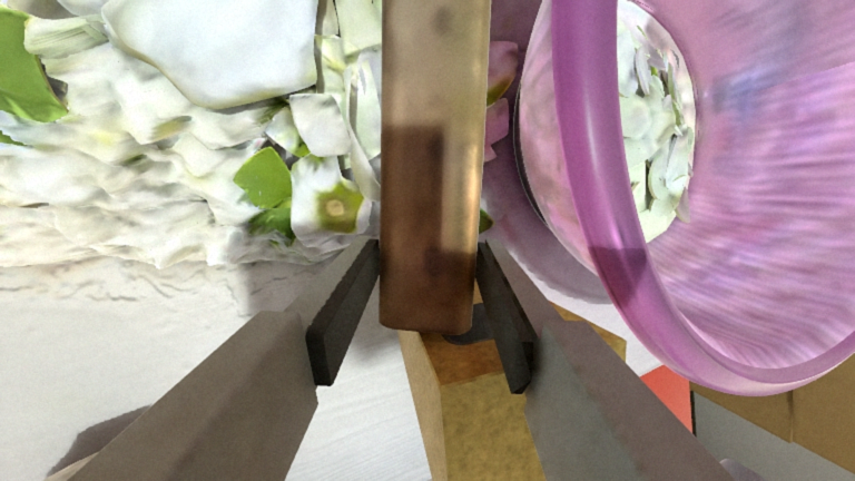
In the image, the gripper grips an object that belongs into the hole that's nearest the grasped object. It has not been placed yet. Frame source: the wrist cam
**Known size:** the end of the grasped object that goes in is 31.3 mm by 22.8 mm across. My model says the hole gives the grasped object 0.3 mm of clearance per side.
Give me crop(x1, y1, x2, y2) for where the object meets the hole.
crop(160, 0, 600, 440)
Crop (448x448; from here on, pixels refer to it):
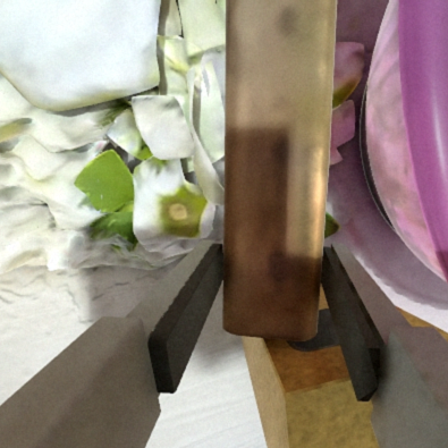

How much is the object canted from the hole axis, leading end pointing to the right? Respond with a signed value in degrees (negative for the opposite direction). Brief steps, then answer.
Leading end at (271, 324)
50 mm back along its center line: (276, 177)
If it were straight, that would be at (257, 178)
The difference has a component of 18.3 px to the right
At about 3.11 px/mm, that's 18.3 / 3.11 = 5.9 mm
Its back end leans asin(5.9 / 50) = 7° that way, so its leading end points to the left
=> -7

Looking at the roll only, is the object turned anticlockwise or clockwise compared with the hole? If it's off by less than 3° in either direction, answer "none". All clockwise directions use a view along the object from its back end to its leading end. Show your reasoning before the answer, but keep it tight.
Across its leading end, its midline runs from (228, 319) to (315, 328)
Matched to the hole, that would run from (226, 327) to (312, 320)
So it's rolled about 22° clockwise
=> clockwise

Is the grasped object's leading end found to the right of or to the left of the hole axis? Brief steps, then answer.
Leading end at (271, 324), hole at (330, 324)
Gap along the axis ≈ 1.8 mm
Pushed straight in, it lands at (271, 328)
Its miss has a component of 59.0 px to the left
Scale that way ≈ 2.85 px/mm
Offset = 59.0 / 2.85 = 20.7 mm
=> left

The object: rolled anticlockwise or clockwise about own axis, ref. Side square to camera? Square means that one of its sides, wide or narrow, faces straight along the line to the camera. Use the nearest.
clockwise

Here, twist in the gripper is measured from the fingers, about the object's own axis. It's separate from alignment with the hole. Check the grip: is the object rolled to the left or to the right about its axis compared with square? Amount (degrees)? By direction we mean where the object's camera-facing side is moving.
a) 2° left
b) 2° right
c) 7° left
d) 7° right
c

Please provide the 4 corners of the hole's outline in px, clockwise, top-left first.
(277, 319), (353, 304), (392, 331), (298, 352)

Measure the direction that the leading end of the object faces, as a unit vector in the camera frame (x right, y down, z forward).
[-0.03, 0.99, 0.16]
